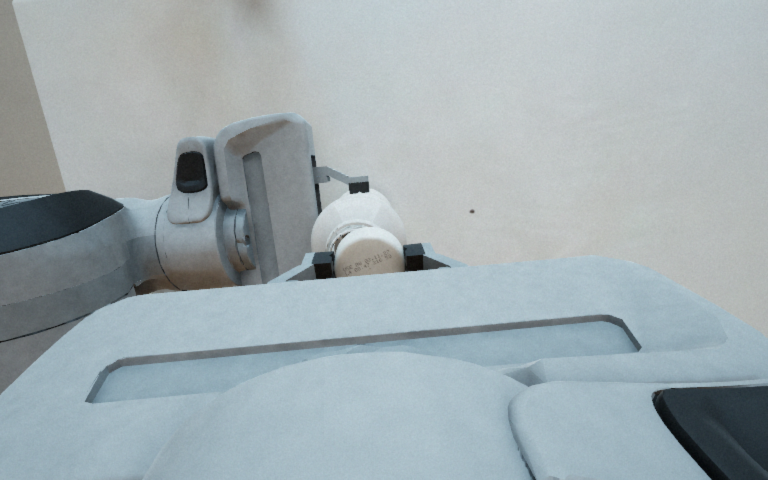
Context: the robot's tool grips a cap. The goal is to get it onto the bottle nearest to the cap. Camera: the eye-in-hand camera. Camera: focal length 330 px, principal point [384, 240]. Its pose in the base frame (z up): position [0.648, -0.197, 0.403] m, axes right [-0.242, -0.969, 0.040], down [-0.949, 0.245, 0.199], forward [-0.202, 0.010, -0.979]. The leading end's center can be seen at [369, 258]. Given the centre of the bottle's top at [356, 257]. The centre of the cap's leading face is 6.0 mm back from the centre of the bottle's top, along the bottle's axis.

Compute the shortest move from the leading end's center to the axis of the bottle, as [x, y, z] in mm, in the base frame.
[1.2, 7.5, 0.0]
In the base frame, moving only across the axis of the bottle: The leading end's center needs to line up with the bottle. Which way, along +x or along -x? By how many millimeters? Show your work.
Move right ≈ -7.6 mm, along [-0.24, -0.97, 0.00]
Move down in the image ≈ 0.6 mm, along [-0.97, 0.24, 0.00]
x: -7.6 × -0.24 + 0.6 × -0.97 = 1.2 mm
So: 1.2 mm +x
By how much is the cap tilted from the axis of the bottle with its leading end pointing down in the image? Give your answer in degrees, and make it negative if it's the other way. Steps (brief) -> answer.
Leading end at [369, 258]
10 mm back along its center line: [370, 266]
If it were straight, that would be at [369, 263]
The difference has a component of 3.3 px down in the image
At about 1.81 px/mm, that's 3.3 / 1.81 = 1.8 mm
Its back end leans asin(1.8 / 10) = 10° that way, so its leading end points up in the image
So: -10
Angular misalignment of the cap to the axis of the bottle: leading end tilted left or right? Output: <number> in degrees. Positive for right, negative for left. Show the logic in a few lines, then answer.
Leading end at [369, 258]
10 mm back along its center line: [370, 266]
If it were straight, that would be at [369, 263]
The difference has a component of 0.1 px right
At about 1.88 px/mm, that's 0.1 / 1.88 = 0.1 mm
Its back end leans asin(0.1 / 10) = 1° that way, so its leading end points left
So: -1
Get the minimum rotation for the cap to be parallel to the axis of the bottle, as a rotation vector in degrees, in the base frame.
[2, 10, 0]
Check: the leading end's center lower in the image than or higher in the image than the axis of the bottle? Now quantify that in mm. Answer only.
0.6 mm higher
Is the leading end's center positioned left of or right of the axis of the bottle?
Right
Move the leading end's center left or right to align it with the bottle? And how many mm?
7.6 mm left
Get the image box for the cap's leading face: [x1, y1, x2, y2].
[335, 226, 404, 288]
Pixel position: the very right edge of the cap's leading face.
[404, 258]
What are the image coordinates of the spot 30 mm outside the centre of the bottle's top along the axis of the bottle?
[354, 272]
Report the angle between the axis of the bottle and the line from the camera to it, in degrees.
15
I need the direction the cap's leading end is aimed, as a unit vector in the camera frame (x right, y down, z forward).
[-0.05, -0.37, 0.93]
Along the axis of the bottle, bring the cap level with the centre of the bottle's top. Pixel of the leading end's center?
[369, 256]
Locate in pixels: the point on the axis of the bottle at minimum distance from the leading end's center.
[356, 260]
